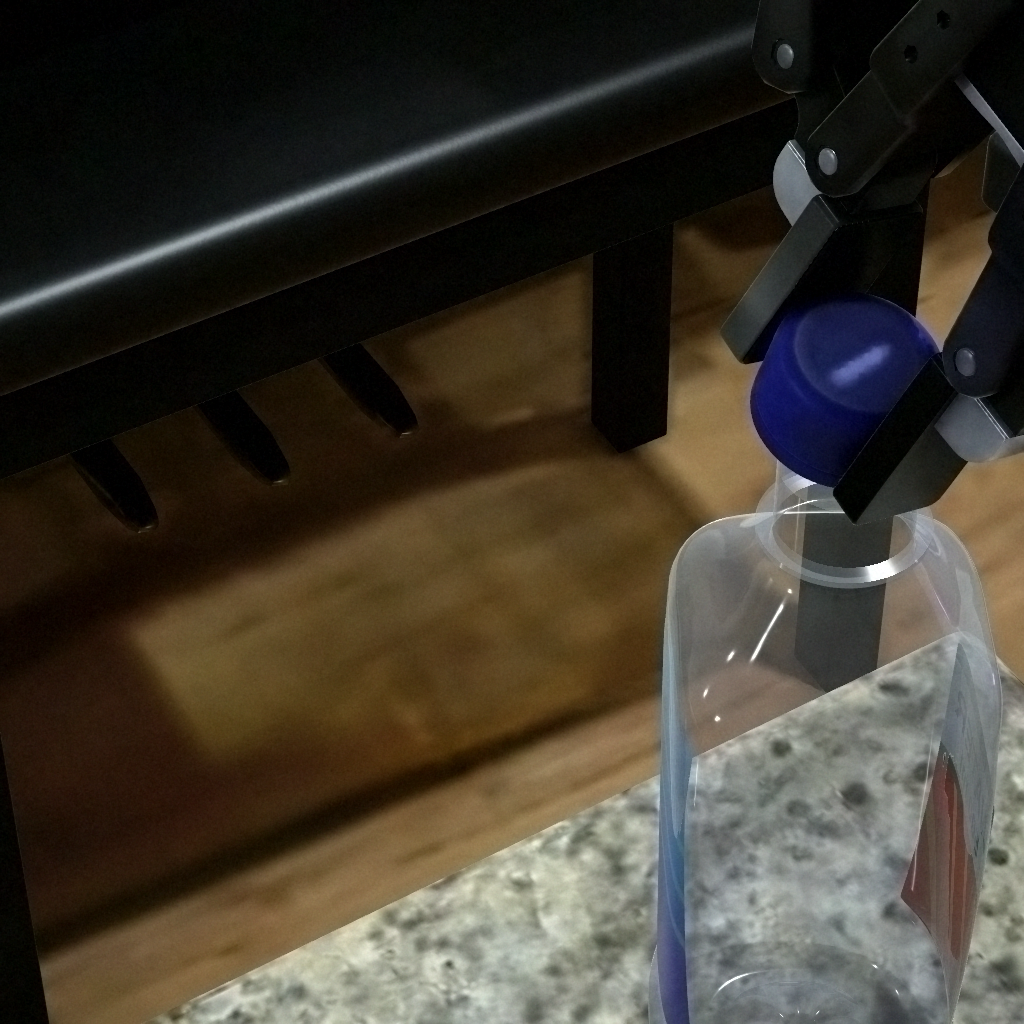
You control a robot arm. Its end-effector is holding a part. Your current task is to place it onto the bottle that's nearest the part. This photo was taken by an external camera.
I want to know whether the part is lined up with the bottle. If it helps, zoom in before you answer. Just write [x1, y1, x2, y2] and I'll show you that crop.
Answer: [660, 310, 1010, 660]
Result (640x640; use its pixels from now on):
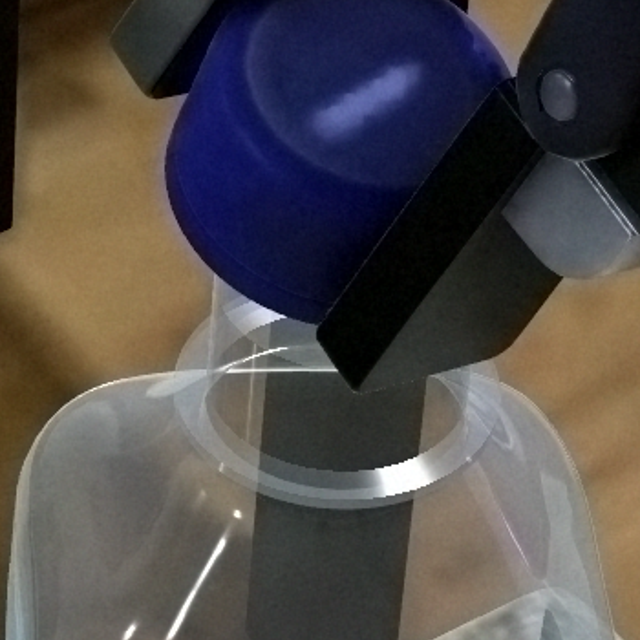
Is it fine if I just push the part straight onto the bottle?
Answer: No. Swing the part's tail end 12 degrees to the left and 10 degrees further from the camera, pivoting on its bottom. Shift the part 3 mm to the right and 2 mm further from the camera. Then push it straight on.
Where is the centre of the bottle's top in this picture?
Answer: (346, 278)
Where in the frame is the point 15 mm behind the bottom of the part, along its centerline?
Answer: (364, 103)
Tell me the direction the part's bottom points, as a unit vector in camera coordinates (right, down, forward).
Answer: [-0.18, 0.54, 0.82]
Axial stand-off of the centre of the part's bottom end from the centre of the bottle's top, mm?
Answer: 12 mm
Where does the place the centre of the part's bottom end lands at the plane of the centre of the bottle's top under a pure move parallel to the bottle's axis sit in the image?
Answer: (314, 287)
